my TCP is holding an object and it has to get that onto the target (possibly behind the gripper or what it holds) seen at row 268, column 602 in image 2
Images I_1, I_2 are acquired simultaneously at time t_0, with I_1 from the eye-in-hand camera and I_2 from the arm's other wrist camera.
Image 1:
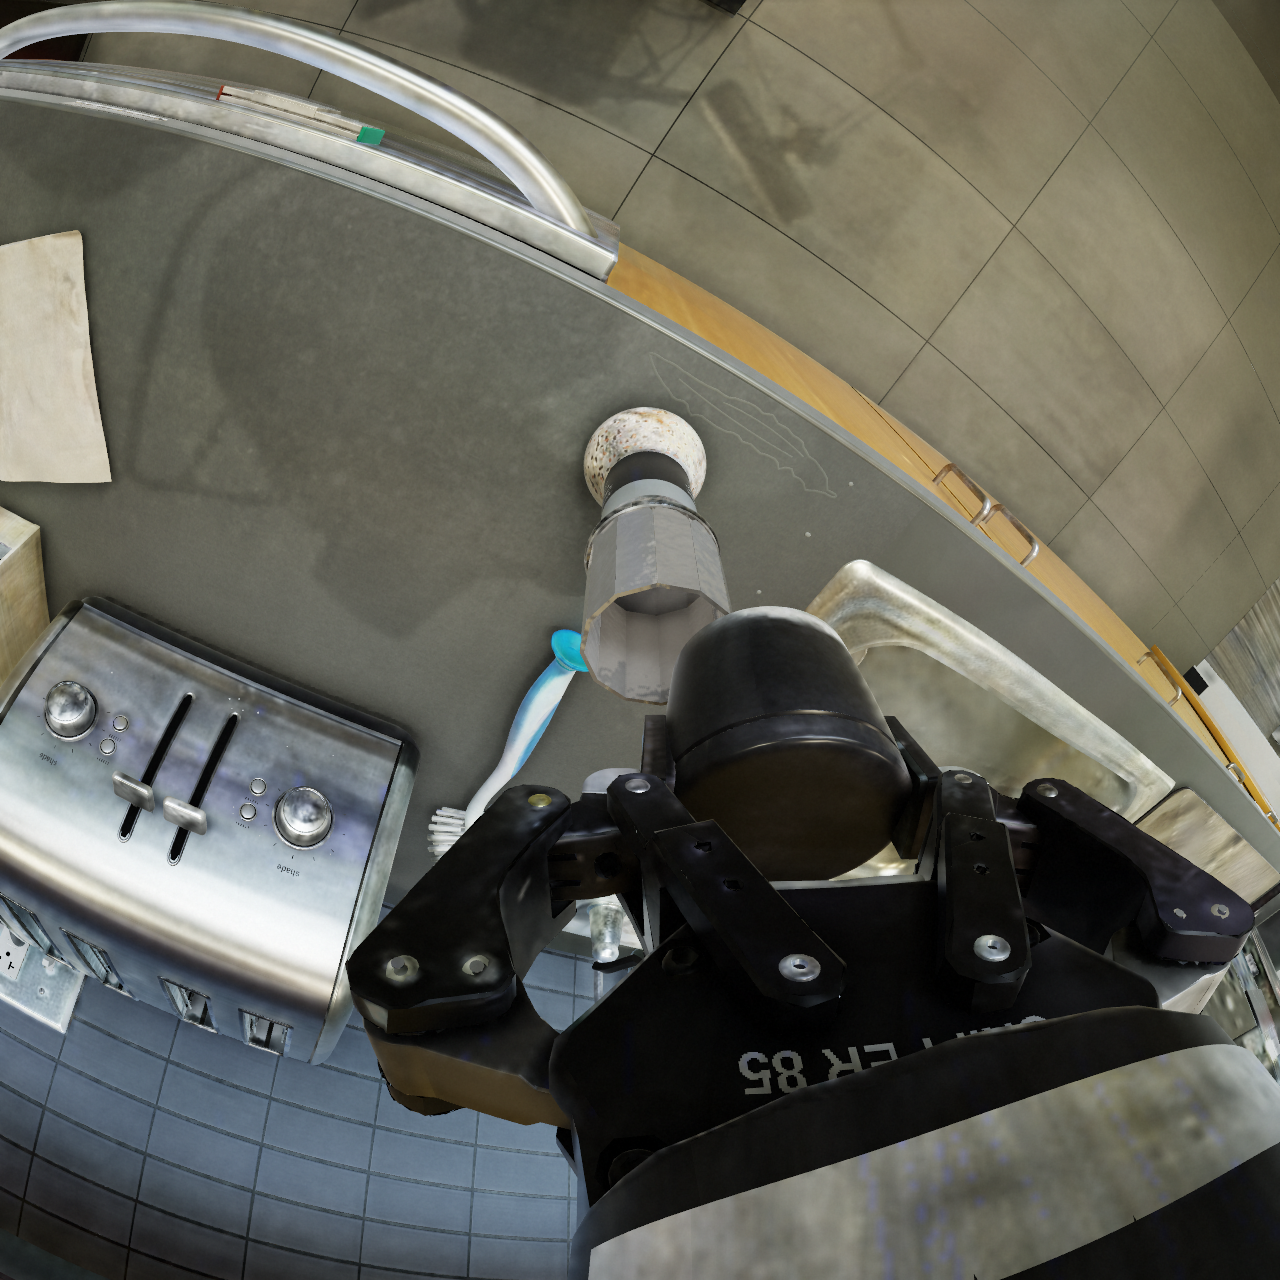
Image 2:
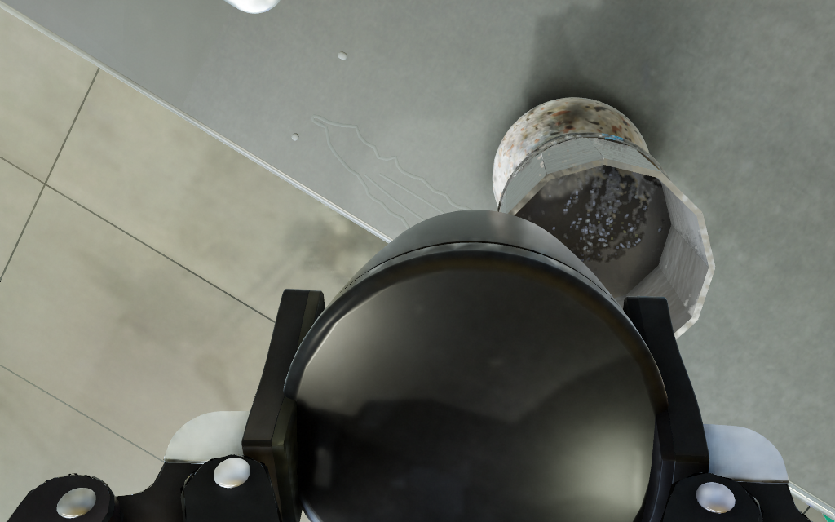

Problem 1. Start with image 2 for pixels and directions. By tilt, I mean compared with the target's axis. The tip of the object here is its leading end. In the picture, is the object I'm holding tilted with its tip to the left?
Yes
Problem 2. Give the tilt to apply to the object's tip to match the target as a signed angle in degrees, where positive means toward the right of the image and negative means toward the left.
+3°
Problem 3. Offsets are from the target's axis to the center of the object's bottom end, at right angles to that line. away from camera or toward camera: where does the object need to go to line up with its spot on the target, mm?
toward camera, 4.0 mm
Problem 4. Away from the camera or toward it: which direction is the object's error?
Away from the camera.
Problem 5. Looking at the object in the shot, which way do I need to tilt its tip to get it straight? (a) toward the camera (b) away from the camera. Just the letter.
b
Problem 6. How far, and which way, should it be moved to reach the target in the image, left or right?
28.3 mm right
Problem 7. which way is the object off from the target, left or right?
left
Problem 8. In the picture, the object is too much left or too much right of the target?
Too much left
